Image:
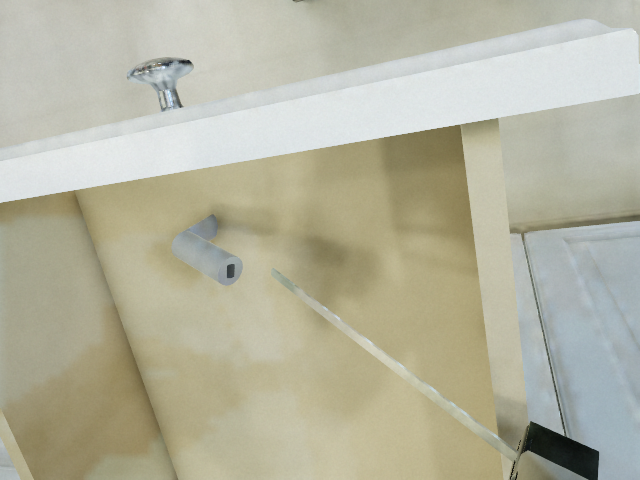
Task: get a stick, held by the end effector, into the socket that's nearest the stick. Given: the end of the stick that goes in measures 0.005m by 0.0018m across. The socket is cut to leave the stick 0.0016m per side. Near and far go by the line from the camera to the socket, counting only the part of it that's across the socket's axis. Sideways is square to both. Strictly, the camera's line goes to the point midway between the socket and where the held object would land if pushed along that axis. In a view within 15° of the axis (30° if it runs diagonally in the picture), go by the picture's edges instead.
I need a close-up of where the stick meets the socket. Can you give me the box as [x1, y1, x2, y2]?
[180, 190, 300, 310]
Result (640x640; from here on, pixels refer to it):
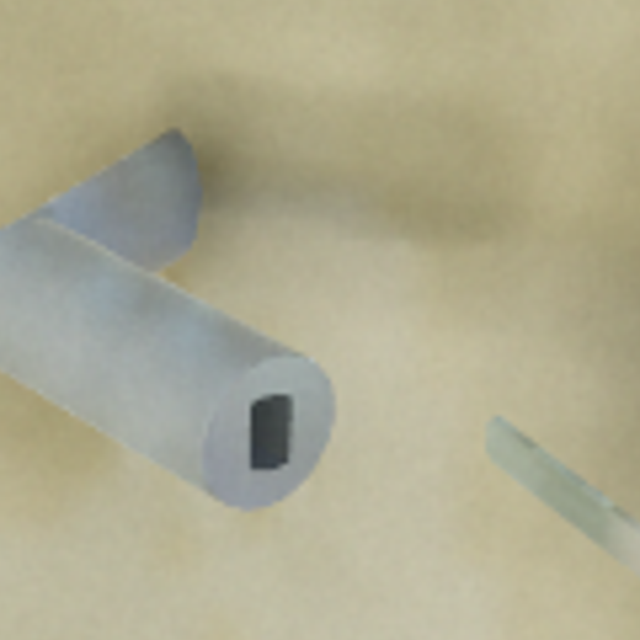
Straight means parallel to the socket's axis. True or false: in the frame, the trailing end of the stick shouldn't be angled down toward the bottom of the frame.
True
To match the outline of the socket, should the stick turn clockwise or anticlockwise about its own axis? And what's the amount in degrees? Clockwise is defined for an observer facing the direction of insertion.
Unclear from this view: probably between 29 degrees clockwise and 6 degrees anticlockwise. A closer look or another angle would help.
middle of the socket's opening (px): [270, 432]
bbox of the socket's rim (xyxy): [248, 394, 292, 471]
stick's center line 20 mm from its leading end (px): [630, 540]
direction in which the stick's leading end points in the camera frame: [-0.66, -0.41, 0.63]
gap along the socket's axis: 26 mm
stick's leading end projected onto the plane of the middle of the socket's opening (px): [306, 338]
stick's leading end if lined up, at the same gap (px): [453, 536]
